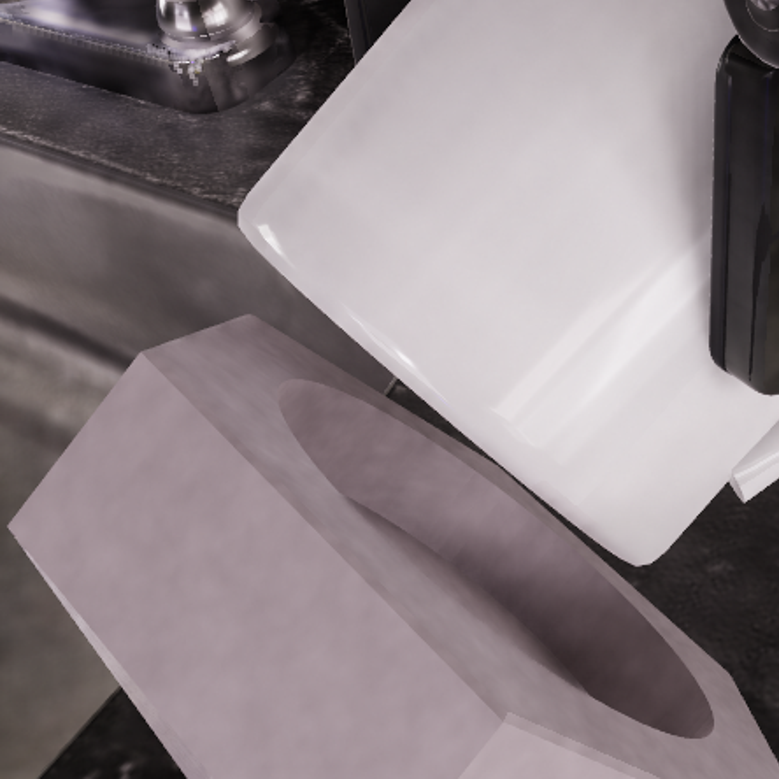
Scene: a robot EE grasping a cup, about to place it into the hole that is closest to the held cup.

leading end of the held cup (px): (438, 398)
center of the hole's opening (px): (500, 546)
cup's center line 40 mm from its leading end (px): (646, 158)
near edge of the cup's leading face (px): (417, 396)
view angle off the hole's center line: 78.4°
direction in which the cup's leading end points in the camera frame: [-0.65, 0.76, -0.06]
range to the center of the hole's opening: 15.4 cm
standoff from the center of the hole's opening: 10.7 mm
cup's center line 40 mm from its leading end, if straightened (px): (638, 143)
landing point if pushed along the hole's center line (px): (386, 466)

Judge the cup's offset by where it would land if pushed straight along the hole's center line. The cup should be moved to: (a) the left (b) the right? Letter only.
b

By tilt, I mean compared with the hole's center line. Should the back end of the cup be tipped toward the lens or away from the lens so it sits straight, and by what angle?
Toward the lens, 6.0°

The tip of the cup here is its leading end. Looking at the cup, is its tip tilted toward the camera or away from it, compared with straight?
toward

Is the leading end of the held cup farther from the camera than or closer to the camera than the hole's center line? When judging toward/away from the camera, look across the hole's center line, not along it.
closer

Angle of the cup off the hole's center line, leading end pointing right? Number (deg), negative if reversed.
-2.5

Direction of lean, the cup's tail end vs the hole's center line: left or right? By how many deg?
right, 2.5°
